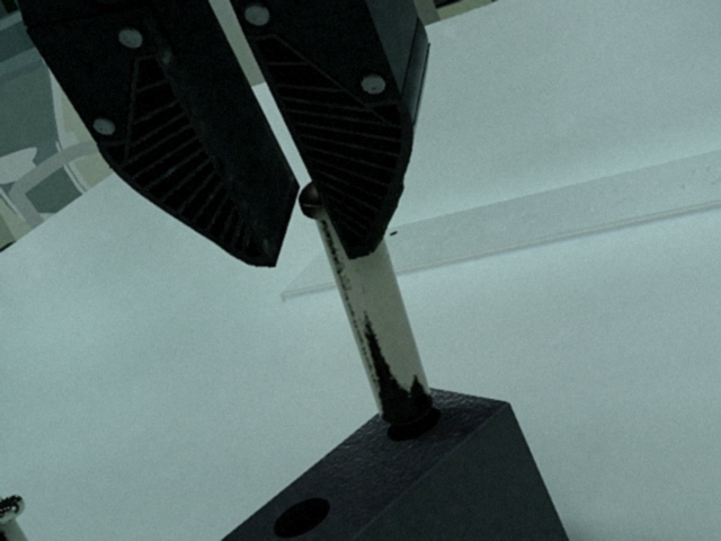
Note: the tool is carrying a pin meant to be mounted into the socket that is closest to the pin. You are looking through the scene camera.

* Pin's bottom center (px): [406, 408]
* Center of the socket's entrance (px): [413, 423]
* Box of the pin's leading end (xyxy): [380, 391, 433, 427]
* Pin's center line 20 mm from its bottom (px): [386, 344]
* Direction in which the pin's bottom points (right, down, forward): [0.26, 0.83, 0.49]
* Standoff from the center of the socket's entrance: 4.6 mm
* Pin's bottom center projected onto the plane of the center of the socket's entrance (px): [413, 423]
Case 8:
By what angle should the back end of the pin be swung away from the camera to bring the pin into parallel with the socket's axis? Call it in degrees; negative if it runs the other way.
11
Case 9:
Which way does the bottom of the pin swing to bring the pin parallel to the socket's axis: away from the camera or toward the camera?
Toward
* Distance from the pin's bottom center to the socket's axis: 0.0 mm
